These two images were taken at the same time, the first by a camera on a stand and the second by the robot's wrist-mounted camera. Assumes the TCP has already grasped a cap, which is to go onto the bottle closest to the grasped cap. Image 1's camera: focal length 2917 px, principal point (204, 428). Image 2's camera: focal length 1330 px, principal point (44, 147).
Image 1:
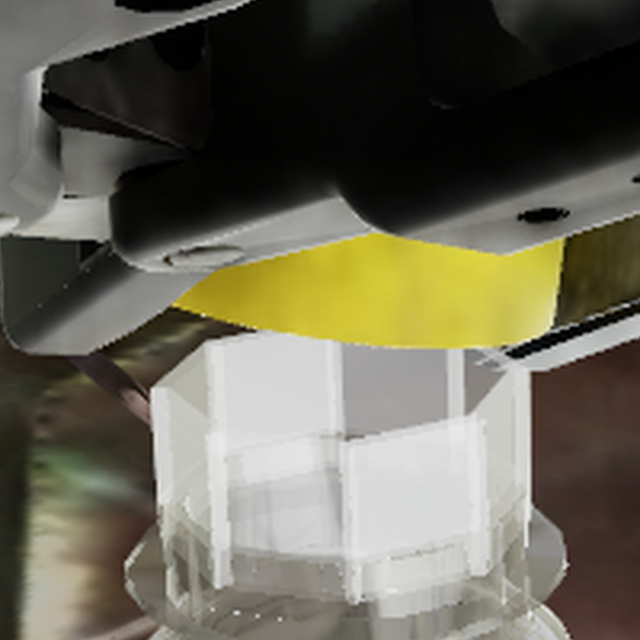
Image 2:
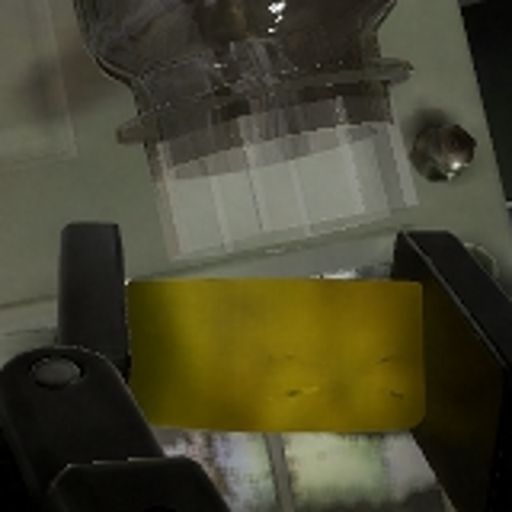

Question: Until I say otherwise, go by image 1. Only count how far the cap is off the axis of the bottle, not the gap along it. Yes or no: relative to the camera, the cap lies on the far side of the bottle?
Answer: Yes
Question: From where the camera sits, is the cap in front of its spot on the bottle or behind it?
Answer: behind
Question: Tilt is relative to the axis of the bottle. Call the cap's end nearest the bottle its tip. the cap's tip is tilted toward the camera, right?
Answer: yes
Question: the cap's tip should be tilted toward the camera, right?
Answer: no
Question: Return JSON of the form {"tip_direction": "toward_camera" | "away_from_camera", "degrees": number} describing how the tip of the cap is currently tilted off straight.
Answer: {"tip_direction": "toward_camera", "degrees": 6.2}
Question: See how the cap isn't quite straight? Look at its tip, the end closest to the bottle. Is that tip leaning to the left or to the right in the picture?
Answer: Left
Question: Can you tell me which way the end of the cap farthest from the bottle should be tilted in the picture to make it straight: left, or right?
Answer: Left
